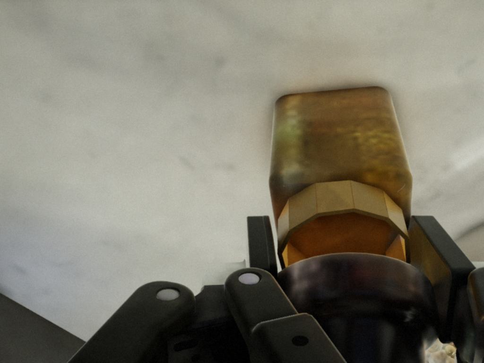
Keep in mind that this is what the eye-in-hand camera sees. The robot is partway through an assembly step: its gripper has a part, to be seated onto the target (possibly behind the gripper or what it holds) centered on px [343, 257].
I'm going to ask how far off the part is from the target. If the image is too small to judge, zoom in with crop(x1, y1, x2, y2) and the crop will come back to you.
crop(200, 83, 480, 363)
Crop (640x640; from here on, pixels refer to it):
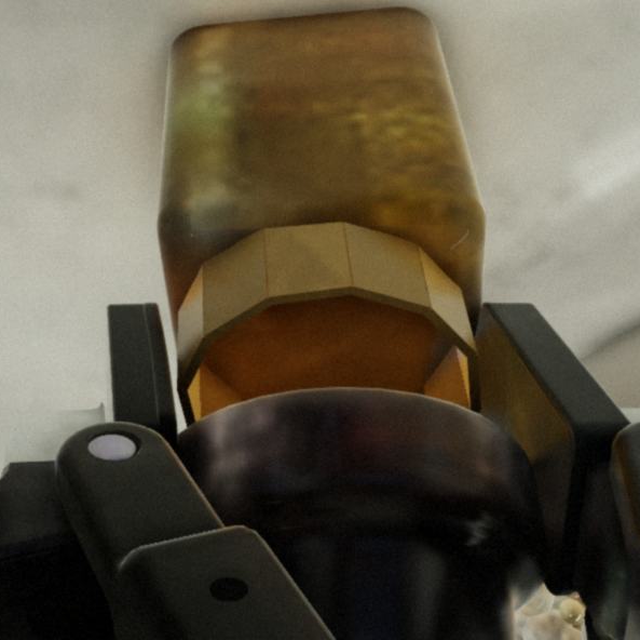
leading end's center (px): [335, 473]
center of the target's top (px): [328, 399]
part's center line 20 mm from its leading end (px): [348, 629]
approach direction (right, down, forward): [0.06, -0.62, 0.78]
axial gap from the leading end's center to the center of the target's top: 9.3 mm
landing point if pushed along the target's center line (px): [329, 417]
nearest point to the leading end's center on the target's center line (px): [335, 455]
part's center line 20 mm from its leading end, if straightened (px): [352, 612]
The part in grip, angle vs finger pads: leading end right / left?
right
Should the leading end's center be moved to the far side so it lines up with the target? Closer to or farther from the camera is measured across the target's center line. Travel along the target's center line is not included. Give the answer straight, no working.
no
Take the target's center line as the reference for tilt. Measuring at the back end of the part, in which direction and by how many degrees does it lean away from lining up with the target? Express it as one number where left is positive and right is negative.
+2°
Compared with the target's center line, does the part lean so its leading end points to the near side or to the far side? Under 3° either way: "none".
near side
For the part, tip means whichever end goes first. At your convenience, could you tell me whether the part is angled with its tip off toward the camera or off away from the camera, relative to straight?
Toward
